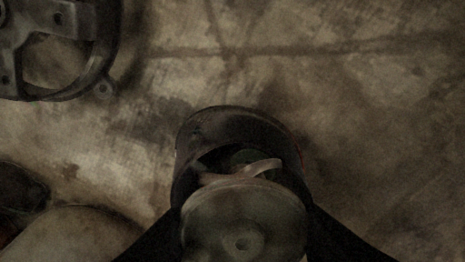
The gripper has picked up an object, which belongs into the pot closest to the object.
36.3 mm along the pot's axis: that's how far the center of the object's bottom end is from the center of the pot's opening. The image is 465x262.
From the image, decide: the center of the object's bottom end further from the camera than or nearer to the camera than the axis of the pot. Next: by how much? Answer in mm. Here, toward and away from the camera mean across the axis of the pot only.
24.4 mm nearer
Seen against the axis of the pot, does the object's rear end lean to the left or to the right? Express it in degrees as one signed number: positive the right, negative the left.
13
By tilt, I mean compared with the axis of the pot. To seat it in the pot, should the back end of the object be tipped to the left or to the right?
left
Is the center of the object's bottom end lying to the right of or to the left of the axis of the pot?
Right
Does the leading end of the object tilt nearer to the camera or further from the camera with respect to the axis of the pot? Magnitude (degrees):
6° further
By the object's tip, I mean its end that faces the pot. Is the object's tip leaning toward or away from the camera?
It's leaning away from the camera.
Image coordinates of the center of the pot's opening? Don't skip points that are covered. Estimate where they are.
(243,210)
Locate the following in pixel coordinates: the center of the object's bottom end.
(242,228)
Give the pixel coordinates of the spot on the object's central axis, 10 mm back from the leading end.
(244,250)
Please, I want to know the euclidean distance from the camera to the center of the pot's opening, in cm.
16.3 cm
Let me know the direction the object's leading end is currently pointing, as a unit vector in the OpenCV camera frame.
[-0.03, -0.41, 0.91]
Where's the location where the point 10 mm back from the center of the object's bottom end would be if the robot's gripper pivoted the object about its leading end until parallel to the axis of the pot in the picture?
(237,251)
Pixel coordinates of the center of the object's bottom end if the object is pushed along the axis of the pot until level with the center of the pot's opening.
(257,169)
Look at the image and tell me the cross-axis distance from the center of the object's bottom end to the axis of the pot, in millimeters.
24.5
